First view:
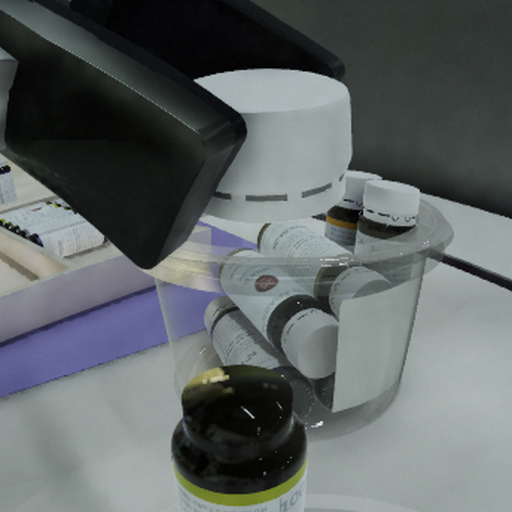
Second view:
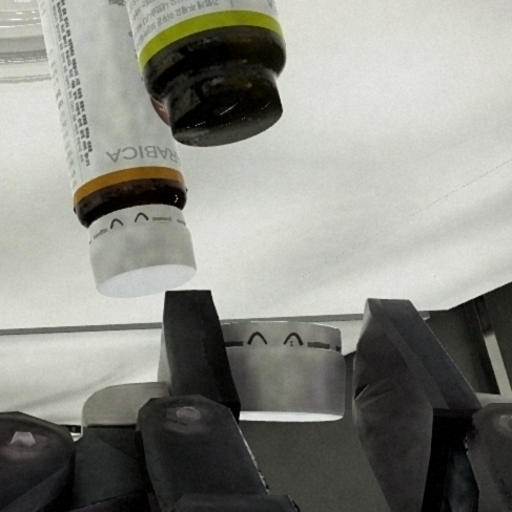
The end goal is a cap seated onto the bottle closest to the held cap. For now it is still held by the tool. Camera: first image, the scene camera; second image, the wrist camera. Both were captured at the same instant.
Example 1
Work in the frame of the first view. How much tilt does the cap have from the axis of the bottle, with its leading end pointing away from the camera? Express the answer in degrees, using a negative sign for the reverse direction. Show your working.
If it were straight, the cap would be seen about 78° from end-on
It's seen about 65° from end-on
Its rear end leans 78 - 65 = 13° toward the camera, so its leading end points away from the camera
So: 13
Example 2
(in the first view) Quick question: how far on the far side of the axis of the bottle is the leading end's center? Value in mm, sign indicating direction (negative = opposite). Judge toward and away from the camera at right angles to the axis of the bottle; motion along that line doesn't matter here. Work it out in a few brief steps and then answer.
The first view: leading end at x=264, y=186, bottle at x=236, y=393
The second view: leading end at x=273, y=330, bottle at x=227, y=122
Let g be the gap along the axis, d the offset away from the first view's camera, and s the offset to the right in the first view
s ≈ 5.6 mm
In the first view it looks 26.4 mm out along the axis: 0.83 g + 0.56 d - 0.02 s = 26.4
In the second view it looks -0.3 mm across the axis (right is positive): 0.95 d + 0.31 s = -0.3
Solving: g = 33.4 mm, d = -2.1 mm
So: -2.1
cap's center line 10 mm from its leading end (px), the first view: x=260, y=113
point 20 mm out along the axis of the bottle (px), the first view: x=229, y=278
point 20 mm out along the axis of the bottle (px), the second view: x=254, y=238
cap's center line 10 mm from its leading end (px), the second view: x=273, y=394
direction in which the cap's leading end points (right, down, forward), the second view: [0.03, -0.97, 0.22]
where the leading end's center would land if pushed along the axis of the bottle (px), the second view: x=228, y=137
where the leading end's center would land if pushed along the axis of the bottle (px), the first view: x=272, y=400
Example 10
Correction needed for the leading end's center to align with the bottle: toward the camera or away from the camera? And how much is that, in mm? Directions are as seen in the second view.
toward, 6.0 mm
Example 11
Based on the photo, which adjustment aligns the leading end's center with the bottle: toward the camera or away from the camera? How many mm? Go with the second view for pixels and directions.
toward, 6.0 mm
